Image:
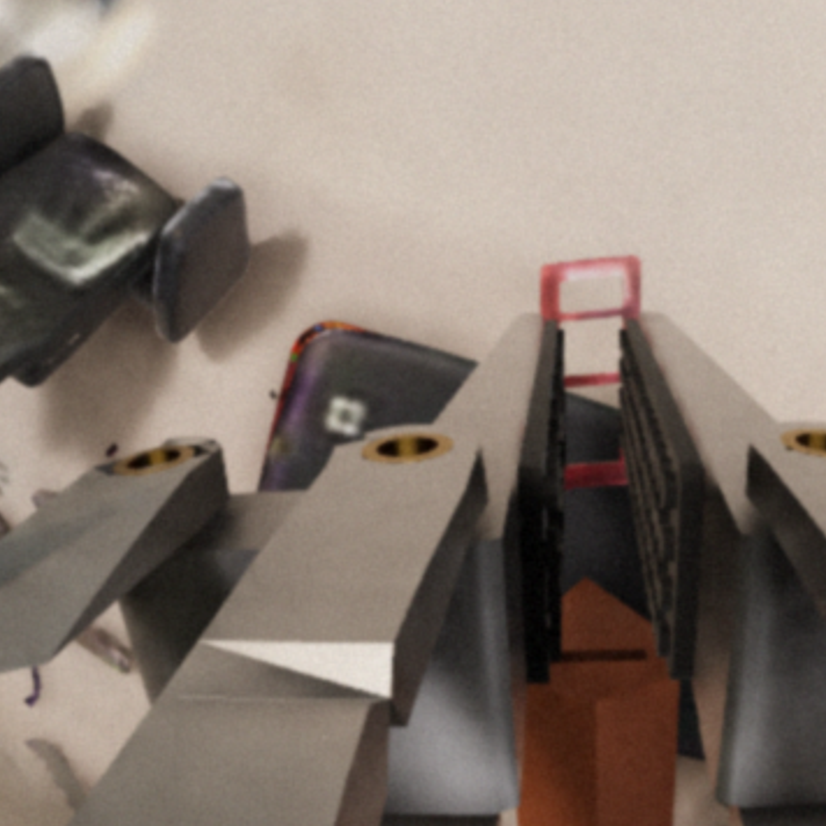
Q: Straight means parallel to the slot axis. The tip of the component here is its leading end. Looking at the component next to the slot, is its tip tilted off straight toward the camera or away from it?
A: Its tip is tilted off away from the camera.
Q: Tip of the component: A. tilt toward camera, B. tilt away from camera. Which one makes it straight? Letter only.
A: A
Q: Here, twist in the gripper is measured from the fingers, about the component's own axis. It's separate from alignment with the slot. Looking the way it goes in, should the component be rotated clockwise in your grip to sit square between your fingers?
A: Yes
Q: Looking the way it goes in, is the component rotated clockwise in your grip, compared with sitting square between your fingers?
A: No
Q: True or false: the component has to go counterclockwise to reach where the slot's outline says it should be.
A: False.
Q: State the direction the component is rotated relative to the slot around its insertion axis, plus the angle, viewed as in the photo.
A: counterclockwise, 6°
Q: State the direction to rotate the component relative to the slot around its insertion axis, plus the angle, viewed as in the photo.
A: clockwise, 6°
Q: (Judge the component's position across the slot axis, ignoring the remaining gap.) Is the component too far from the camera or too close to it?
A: Too close to the camera, by 3 mm.
